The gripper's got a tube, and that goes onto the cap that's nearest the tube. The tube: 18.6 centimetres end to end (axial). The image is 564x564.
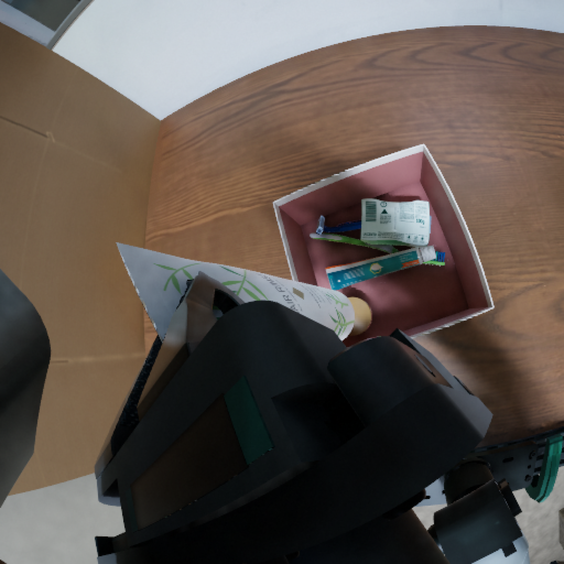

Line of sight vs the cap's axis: 9 degrees
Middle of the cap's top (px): [352, 316]
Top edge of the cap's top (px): [351, 296]
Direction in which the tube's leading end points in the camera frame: [0.47, 0.12, 0.88]
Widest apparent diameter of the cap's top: 39 px
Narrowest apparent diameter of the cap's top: 37 px
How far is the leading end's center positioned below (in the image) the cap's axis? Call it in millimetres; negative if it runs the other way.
0.9
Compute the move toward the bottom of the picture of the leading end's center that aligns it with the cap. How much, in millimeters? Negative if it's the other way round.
-0.9
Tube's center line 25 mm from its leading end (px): [319, 316]
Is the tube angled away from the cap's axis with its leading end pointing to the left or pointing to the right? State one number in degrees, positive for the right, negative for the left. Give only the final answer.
4
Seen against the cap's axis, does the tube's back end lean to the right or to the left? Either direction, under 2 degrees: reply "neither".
Left
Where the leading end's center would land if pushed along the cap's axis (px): [347, 317]
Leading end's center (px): [329, 317]
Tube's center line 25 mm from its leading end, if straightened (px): [321, 317]
